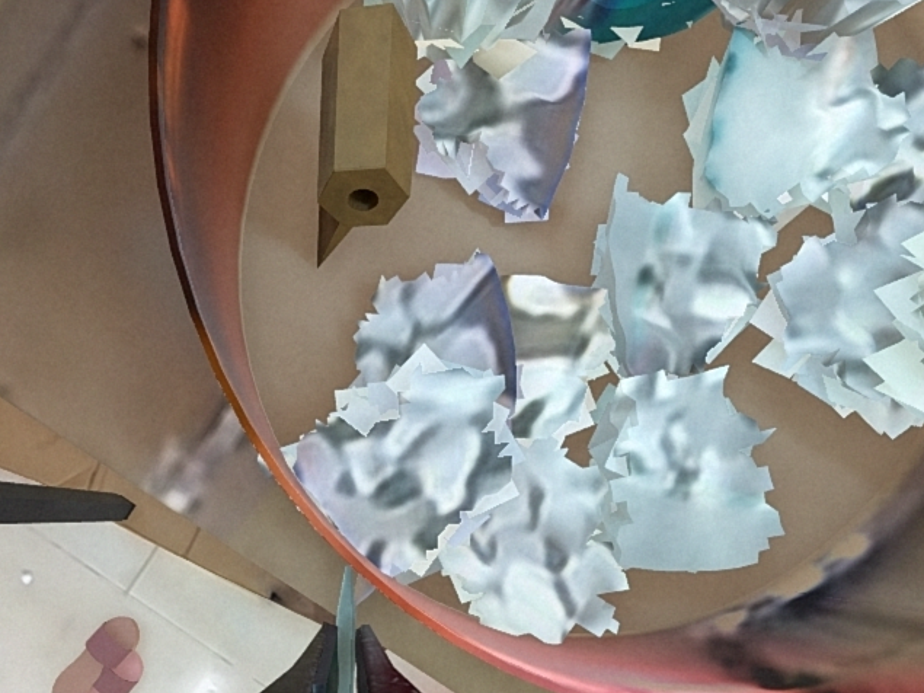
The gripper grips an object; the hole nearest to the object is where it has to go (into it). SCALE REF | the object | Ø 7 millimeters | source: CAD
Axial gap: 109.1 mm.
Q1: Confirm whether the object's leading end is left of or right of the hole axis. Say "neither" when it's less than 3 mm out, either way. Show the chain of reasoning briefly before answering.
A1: Leading end at (348, 566), hole at (363, 200)
Gap along the axis ≈ 109.1 mm
Pushed straight in, it lands at (364, 194)
Its miss has a component of 1.0 px right
Scale that way ≈ 3.4 px/mm
Offset = 1.0 / 3.4 = 0.3 mm
Final answer: neither
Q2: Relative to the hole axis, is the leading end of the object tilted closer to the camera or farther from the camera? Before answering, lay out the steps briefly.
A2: If it were straight, the object would be seen about 96° from end-on
It's seen about 111° from end-on
Its back end leans 111 - 96 = 15° farther from the camera, so its leading end points closer to the camera
Final answer: closer
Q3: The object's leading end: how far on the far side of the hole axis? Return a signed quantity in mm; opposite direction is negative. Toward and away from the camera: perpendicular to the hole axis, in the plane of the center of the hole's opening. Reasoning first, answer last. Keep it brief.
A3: Leading end at (348, 566), hole at (363, 200)
Gap along the axis ≈ 109.1 mm
Pushed straight in, it lands at (364, 194)
Its miss has a component of 6.3 px closer to the camera
Scale that way ≈ 2.42 px/mm
Offset = 6.3 / 2.42 = 2.6 mm
Final answer: -2.6
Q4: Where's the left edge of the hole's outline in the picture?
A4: (347, 200)
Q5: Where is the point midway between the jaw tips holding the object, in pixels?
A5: (344, 621)
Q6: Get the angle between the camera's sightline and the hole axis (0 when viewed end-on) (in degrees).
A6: 56°
